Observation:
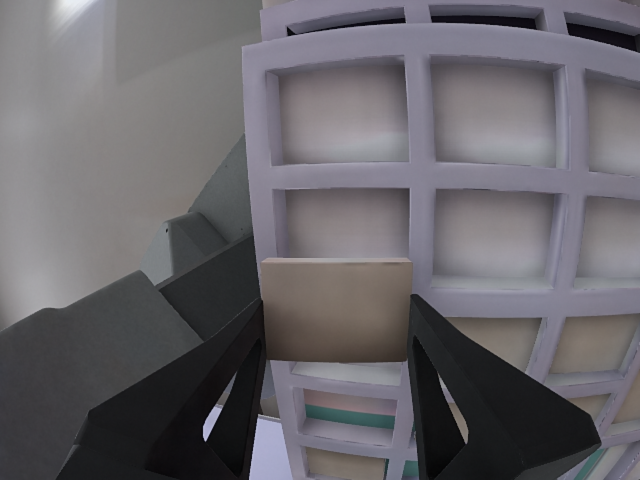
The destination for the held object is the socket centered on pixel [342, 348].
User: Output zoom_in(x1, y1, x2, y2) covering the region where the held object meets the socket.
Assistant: zoom_in(200, 100, 580, 480)
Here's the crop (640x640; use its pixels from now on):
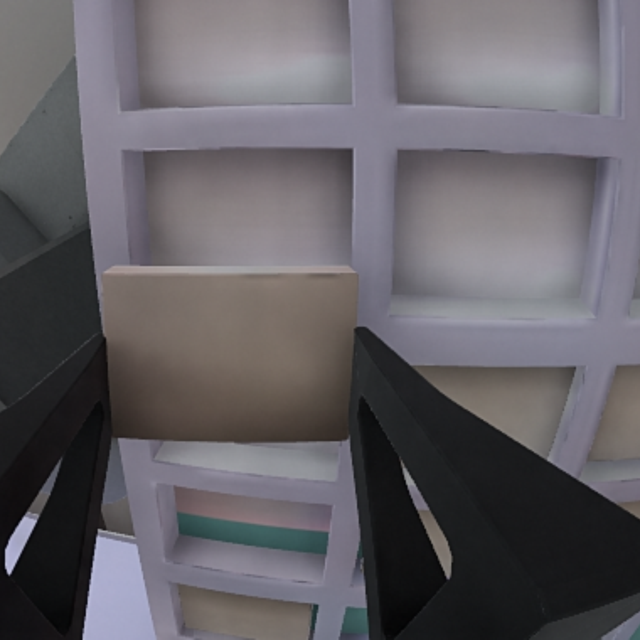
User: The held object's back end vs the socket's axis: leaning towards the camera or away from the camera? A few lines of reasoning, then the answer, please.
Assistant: If it were straight, the held object would be seen about 31° from end-on
It's seen about 18° from end-on
Its back end leans 31 - 18 = 13° towards the camera, so its leading end points away from the camera
Answer: towards
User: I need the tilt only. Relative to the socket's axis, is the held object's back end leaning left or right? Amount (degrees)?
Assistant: right, 8°
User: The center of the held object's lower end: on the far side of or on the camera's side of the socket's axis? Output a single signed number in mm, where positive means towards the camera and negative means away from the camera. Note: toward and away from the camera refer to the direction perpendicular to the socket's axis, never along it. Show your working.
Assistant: Leading end at (230, 348), socket at (240, 418)
Gap along the axis ≈ 17.5 mm
Pushed straight in, it lands at (246, 316)
Its miss has a component of 96.8 px towards the camera
Scale that way ≈ 3.16 px/mm
Offset = 96.8 / 3.16 = 30.6 mm
Answer: 30.6
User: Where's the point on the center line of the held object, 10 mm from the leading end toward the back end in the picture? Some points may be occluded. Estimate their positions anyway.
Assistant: (229, 363)
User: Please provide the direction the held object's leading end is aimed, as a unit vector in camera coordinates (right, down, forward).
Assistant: [0.08, -0.10, 0.99]
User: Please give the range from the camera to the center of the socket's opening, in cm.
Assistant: 15.3 cm
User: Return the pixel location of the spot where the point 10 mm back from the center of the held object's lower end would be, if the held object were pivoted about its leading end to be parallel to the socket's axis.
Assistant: (219, 370)
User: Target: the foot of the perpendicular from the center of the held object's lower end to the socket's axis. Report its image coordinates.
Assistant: (224, 457)
